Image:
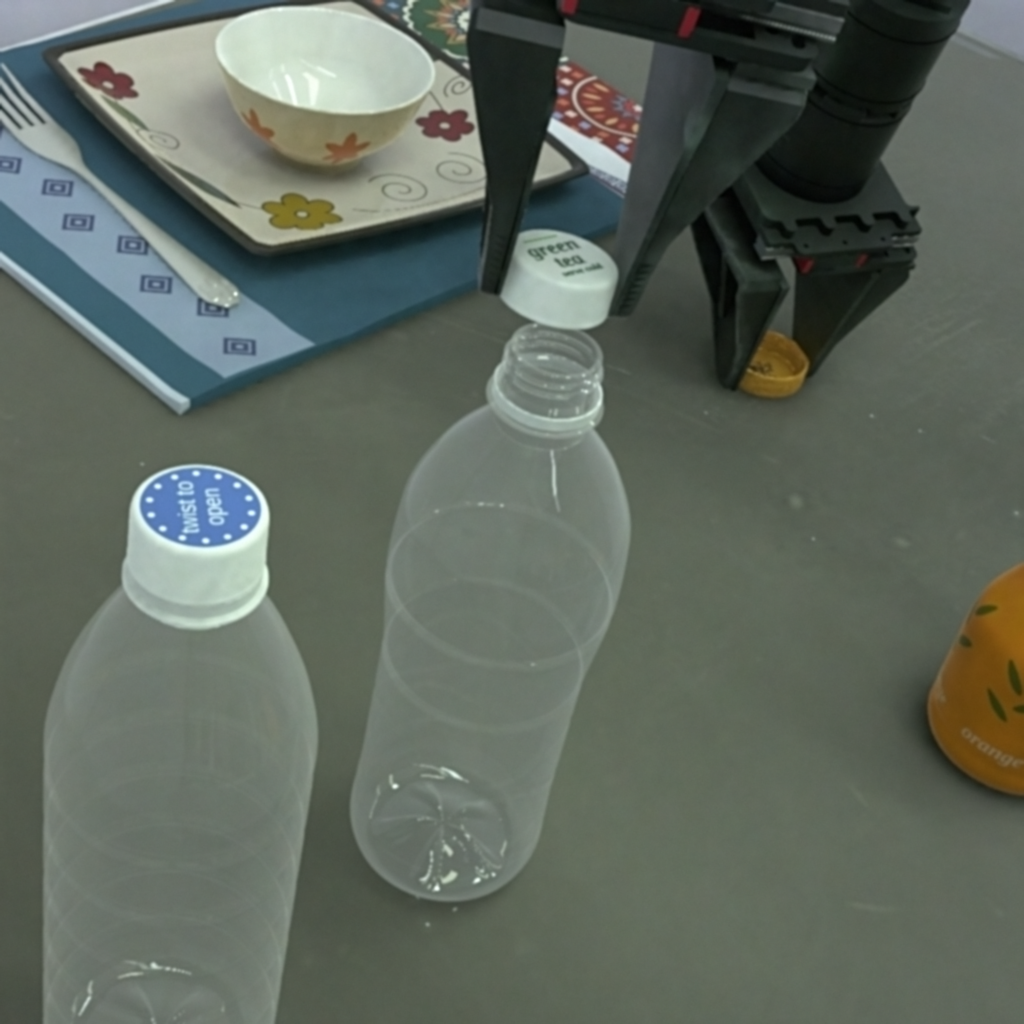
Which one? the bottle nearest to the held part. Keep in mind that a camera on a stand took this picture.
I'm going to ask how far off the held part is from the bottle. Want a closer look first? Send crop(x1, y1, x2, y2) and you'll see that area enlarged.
crop(440, 240, 650, 450)
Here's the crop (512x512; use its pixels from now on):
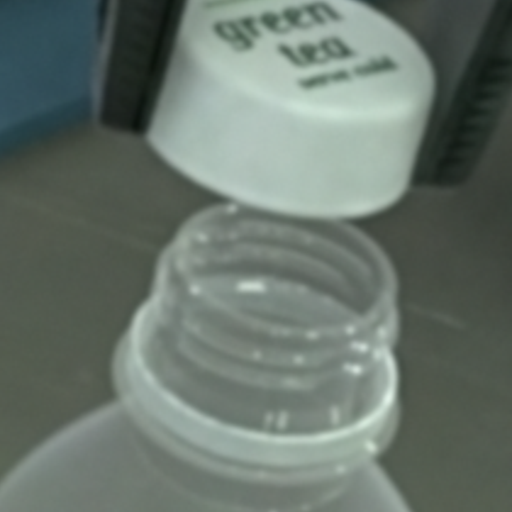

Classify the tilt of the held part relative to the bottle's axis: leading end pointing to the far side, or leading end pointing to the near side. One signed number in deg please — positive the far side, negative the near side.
-5

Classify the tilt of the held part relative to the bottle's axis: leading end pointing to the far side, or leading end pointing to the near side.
Near side

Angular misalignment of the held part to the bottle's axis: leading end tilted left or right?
Left

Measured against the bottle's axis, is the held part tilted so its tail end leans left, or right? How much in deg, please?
4° right

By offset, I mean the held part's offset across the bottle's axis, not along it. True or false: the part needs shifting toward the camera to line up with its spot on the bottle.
True
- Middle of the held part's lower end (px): (272, 141)
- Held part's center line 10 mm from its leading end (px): (297, 61)
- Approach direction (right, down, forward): [-0.18, 0.74, 0.64]
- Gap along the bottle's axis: 12 mm
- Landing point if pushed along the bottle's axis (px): (251, 233)
